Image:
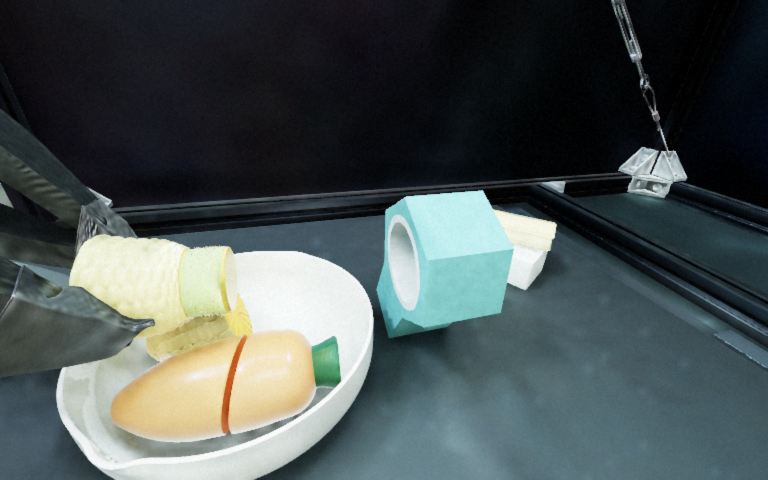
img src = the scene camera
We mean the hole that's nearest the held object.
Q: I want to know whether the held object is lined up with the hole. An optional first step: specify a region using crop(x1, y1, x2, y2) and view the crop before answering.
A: crop(10, 0, 460, 450)
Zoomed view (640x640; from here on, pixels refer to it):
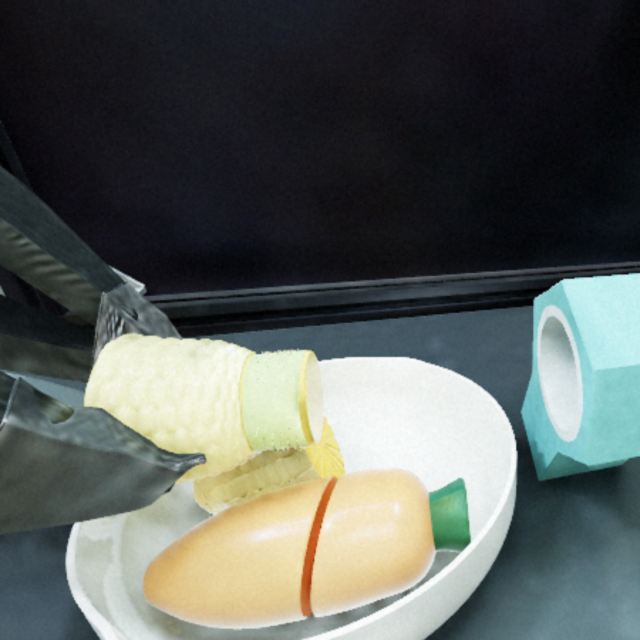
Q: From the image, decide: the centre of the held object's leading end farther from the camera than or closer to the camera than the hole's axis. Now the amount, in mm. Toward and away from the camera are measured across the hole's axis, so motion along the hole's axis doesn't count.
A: closer, 1.2 mm
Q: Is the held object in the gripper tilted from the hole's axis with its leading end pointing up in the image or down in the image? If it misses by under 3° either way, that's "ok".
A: ok
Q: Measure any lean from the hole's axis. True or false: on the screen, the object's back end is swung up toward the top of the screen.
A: True
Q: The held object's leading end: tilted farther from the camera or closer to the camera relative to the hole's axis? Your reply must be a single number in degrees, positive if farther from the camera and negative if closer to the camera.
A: 0
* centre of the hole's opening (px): (557, 373)
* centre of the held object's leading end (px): (315, 396)
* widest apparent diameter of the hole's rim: 115 px
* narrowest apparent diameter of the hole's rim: 35 px
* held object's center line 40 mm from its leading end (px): (137, 414)
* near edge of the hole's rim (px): (576, 371)
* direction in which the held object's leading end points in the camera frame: [0.96, -0.07, 0.26]
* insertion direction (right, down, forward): [0.96, -0.11, 0.26]
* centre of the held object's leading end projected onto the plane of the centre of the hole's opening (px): (557, 365)
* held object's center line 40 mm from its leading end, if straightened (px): (137, 419)
